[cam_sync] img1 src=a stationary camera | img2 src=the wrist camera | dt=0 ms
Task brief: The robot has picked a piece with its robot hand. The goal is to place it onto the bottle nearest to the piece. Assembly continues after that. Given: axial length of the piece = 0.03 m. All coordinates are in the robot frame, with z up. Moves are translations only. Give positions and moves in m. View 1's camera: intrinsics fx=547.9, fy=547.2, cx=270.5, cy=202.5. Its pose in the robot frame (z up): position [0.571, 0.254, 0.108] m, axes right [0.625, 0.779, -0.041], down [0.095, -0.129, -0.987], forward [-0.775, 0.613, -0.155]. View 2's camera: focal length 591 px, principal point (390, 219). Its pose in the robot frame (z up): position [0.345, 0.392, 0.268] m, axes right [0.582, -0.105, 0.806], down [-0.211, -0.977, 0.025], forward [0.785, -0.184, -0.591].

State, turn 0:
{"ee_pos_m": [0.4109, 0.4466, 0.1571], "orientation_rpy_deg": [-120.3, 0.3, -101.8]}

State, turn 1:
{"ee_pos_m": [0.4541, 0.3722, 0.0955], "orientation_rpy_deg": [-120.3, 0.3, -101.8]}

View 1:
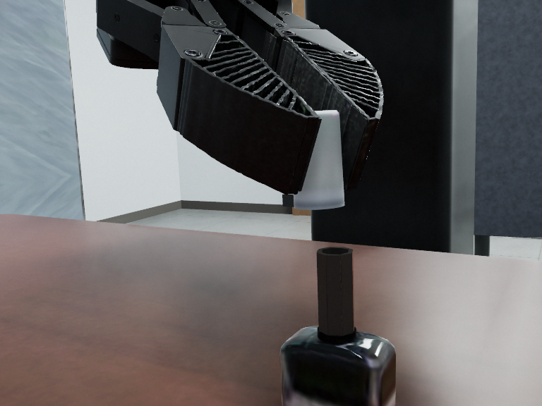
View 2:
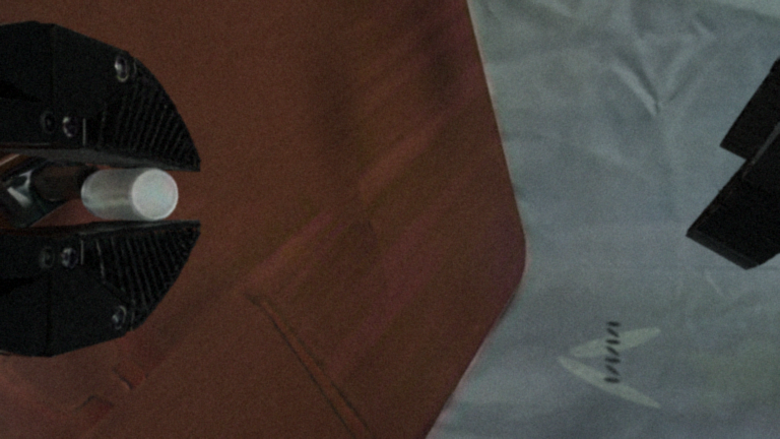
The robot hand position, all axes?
[0.4541, 0.3722, 0.0955]

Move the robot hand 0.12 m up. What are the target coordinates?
[0.4541, 0.3722, 0.2155]
